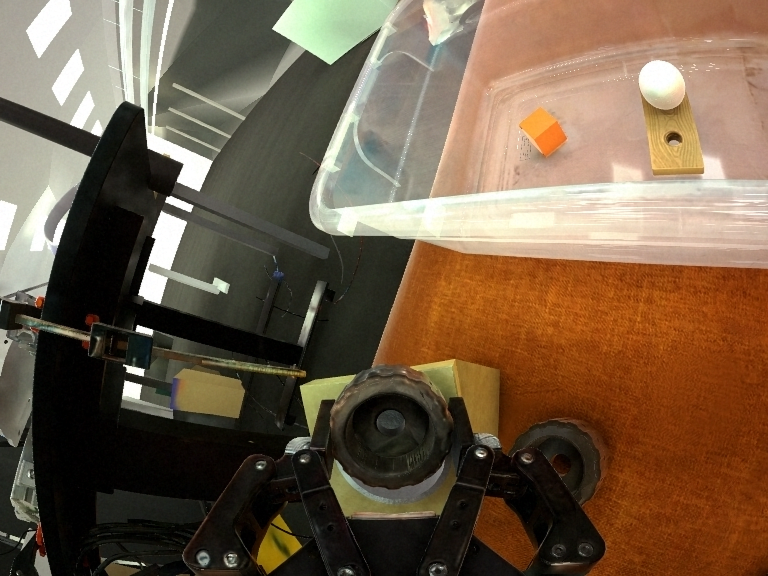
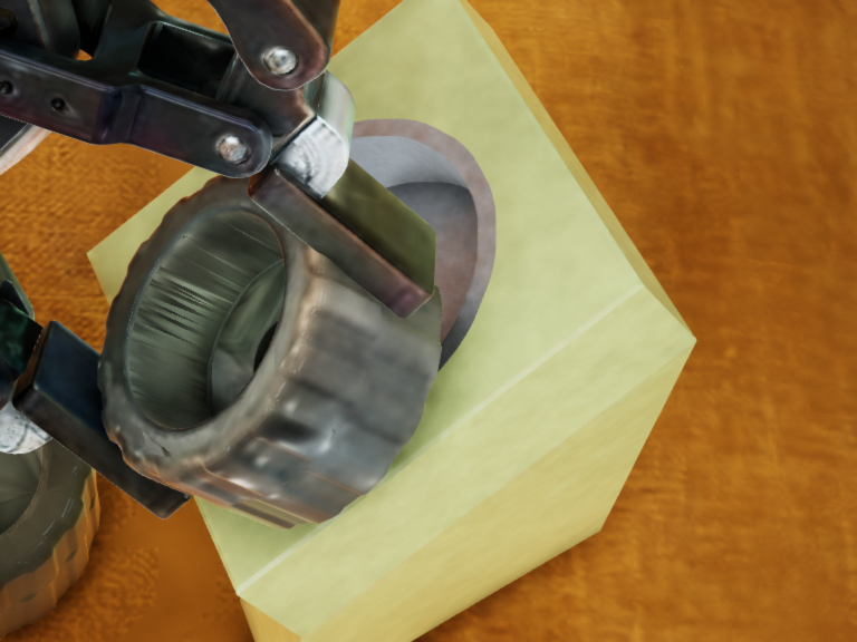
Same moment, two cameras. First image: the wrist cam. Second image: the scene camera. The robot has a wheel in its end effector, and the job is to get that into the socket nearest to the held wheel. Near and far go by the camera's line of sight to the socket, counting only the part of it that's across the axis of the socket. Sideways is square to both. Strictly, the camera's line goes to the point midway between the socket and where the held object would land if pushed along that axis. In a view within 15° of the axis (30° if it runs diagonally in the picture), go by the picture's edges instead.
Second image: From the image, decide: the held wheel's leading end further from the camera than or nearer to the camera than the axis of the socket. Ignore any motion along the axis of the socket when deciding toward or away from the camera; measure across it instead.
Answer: Nearer
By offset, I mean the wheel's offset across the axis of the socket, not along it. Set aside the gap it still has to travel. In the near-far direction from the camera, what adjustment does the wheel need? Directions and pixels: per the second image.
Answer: Move it farther from the camera.
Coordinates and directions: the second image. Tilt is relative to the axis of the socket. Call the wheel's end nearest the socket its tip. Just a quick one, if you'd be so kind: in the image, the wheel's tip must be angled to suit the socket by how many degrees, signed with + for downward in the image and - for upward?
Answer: +11°
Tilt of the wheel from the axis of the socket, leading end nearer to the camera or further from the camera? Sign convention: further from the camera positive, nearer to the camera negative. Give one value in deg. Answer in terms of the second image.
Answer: -6
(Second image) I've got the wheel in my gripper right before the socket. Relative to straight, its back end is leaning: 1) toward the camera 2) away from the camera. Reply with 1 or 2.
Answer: 2
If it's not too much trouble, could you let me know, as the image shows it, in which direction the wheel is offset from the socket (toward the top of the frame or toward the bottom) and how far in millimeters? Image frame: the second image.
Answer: Toward the bottom of the frame, 14.7 mm
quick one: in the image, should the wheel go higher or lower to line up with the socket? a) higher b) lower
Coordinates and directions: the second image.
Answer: a
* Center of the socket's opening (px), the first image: (390, 453)
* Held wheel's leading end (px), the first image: (391, 416)
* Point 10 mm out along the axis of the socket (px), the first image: (385, 460)
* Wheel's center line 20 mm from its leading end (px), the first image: (390, 429)
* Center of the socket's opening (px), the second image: (333, 279)
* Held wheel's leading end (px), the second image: (324, 373)
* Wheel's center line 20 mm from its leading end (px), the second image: (245, 337)
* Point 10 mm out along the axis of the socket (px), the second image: (305, 255)
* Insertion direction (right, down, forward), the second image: [0.50, 0.45, 0.74]
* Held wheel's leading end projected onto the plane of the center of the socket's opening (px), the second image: (349, 393)
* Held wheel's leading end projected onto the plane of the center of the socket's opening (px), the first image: (394, 412)
